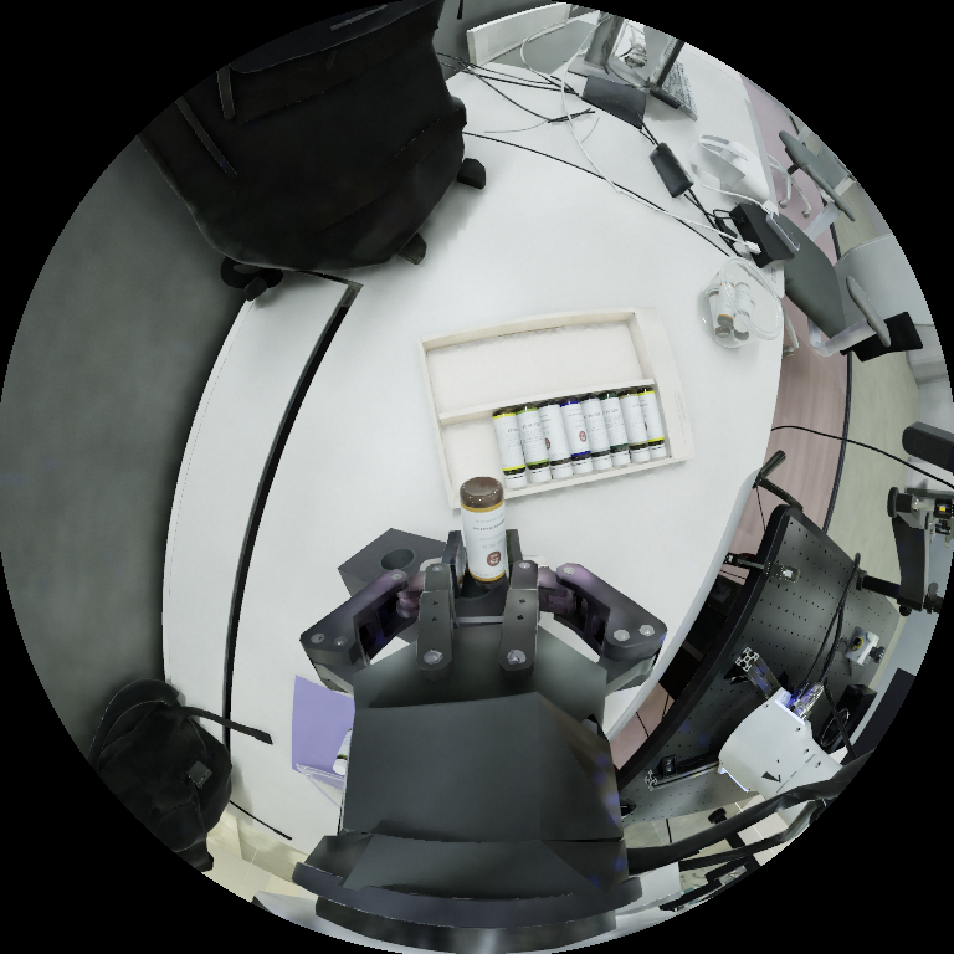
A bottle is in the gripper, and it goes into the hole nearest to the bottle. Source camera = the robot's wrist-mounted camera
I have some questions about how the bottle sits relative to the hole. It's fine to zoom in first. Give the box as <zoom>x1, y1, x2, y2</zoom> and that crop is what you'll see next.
<zoom>390, 430, 560, 600</zoom>
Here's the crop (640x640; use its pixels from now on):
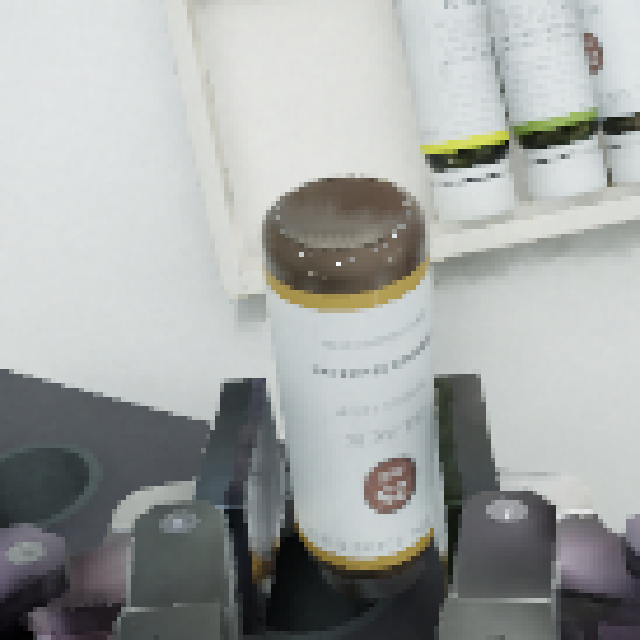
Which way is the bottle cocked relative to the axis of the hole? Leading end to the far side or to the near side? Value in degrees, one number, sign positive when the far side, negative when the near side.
8
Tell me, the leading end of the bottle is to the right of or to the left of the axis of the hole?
right
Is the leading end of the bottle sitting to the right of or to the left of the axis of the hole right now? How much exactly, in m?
right, 0.0108 m
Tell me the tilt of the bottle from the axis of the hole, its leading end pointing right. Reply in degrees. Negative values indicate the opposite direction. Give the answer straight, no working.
-4
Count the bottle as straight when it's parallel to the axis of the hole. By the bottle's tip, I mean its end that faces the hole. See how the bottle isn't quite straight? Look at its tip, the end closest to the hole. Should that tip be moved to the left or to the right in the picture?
Right
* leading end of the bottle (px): [371, 560]
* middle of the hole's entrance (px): [312, 579]
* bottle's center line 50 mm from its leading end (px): [352, 335]
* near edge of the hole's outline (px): [321, 631]
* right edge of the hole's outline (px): [388, 563]
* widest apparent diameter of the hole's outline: 156 px
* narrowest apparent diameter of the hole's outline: 100 px
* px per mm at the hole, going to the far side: 3.7
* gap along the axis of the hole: 0.0022 m
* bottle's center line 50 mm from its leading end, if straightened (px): [324, 313]
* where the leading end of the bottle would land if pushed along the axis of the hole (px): [373, 569]
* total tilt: 9 degrees
